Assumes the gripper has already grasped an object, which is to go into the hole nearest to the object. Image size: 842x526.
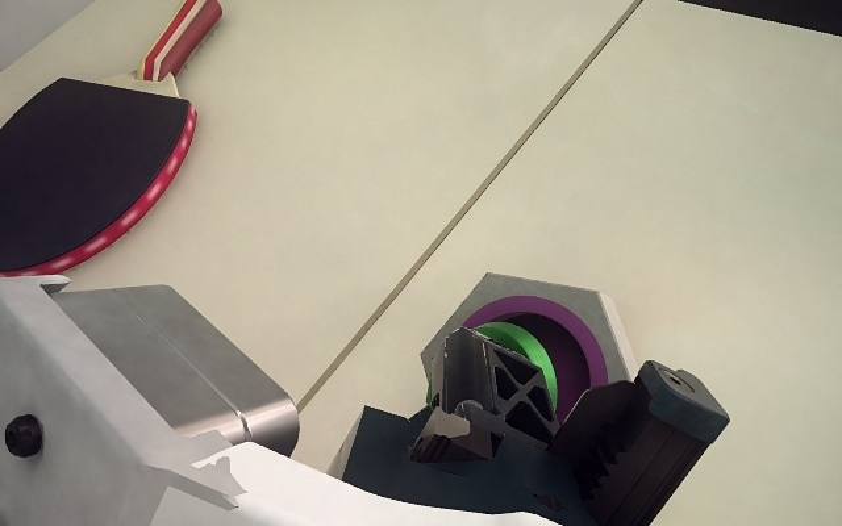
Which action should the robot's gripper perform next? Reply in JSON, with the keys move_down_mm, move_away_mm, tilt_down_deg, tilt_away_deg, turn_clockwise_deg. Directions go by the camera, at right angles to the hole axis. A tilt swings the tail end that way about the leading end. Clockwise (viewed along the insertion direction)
{"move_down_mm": -2.3, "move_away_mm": -5.2, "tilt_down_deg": 4, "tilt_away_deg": -17, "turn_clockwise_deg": 0}

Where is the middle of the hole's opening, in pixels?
(521, 378)

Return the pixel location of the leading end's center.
(498, 389)

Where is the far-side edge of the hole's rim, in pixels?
(459, 388)

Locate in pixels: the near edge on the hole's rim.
(589, 368)

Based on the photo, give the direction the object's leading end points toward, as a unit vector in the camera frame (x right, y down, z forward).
[0.67, 0.12, 0.74]

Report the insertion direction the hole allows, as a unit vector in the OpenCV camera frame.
[0.41, 0.13, 0.90]

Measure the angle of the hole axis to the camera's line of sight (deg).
16

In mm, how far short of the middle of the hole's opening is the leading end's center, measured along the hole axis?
9.7 mm

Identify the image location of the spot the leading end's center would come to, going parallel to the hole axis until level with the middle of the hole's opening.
(507, 388)

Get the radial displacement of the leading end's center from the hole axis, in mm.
5.7
